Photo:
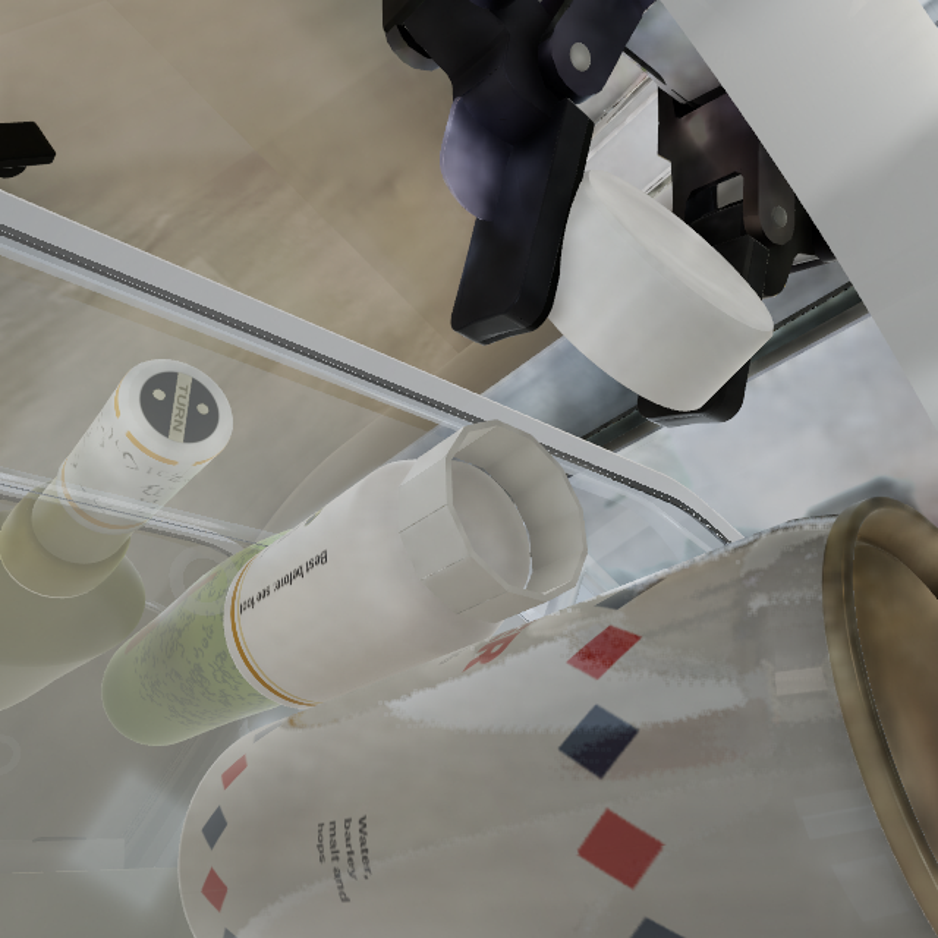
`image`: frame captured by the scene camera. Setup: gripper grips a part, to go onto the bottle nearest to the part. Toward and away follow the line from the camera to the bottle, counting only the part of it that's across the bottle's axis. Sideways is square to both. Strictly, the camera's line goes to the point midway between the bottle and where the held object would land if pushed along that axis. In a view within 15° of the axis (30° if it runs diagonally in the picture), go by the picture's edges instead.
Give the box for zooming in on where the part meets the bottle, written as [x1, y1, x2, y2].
[260, 150, 840, 730]
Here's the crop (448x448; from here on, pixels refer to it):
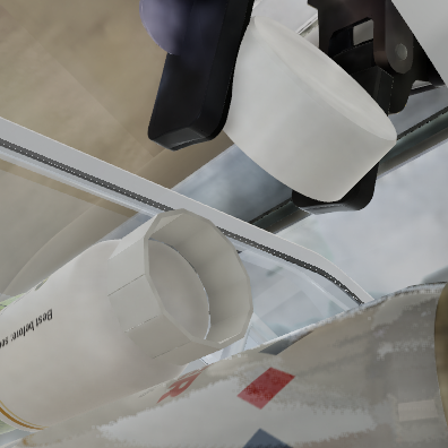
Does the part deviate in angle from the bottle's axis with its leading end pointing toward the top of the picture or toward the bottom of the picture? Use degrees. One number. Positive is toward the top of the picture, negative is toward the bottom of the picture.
-15
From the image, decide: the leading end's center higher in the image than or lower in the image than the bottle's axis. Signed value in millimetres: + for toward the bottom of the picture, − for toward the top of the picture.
-20.4
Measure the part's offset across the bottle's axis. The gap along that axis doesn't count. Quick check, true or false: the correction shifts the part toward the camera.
True
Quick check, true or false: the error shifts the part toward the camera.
False
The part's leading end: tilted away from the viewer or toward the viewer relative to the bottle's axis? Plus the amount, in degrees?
Toward, 8°
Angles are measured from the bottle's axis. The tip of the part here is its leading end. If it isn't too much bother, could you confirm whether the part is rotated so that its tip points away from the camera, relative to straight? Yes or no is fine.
No
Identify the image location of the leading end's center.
[273, 136]
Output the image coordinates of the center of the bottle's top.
[202, 275]
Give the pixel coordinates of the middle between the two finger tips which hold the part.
[261, 183]
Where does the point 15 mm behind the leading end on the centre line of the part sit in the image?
[315, 87]
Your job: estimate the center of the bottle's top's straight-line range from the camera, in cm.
15.2 cm
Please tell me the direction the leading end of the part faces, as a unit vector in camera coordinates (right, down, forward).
[-0.55, 0.64, 0.53]
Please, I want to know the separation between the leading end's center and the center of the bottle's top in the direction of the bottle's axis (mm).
28.3 mm
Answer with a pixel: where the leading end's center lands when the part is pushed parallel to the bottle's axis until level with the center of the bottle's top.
[194, 189]
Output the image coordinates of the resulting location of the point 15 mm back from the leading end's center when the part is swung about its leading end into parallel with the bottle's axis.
[323, 102]
